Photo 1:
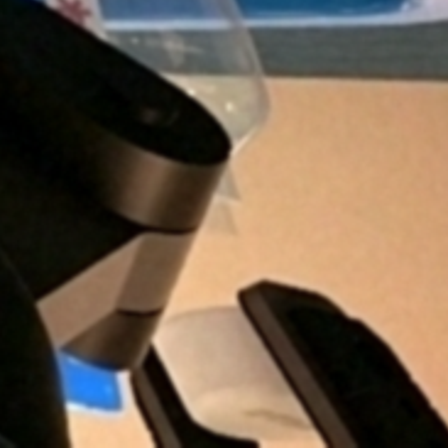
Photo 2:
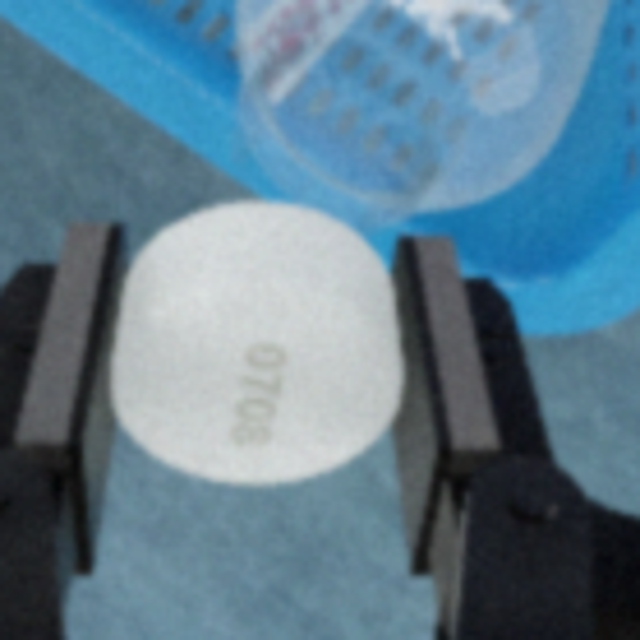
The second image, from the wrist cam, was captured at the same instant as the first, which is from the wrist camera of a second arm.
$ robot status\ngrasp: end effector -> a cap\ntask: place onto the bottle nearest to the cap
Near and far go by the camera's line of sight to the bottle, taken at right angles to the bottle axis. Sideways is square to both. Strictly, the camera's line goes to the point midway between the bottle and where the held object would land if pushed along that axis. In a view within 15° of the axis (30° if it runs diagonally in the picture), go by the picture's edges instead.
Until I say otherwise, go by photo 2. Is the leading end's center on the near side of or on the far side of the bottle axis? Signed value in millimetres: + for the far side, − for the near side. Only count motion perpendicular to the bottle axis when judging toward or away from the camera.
9.7
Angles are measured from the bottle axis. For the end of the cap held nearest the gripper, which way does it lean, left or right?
right
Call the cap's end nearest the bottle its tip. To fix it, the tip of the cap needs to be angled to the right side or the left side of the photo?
It needs to be angled to the right side.
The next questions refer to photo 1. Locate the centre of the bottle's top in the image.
(165, 224)
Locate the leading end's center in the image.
(231, 330)
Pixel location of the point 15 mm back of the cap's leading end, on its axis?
(278, 411)
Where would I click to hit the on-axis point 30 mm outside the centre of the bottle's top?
(204, 370)
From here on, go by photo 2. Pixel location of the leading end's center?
(259, 302)
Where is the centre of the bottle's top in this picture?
(322, 158)
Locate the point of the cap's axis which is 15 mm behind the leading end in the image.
(258, 387)
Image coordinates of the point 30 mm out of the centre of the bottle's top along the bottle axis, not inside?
(228, 286)
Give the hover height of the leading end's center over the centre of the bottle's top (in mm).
20.4 mm
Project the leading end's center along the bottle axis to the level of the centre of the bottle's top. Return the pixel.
(317, 217)
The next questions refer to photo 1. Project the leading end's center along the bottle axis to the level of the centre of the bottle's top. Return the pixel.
(203, 233)
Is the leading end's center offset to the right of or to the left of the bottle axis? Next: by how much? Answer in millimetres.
right, 7.5 mm
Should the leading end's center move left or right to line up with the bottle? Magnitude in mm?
left, 7.5 mm
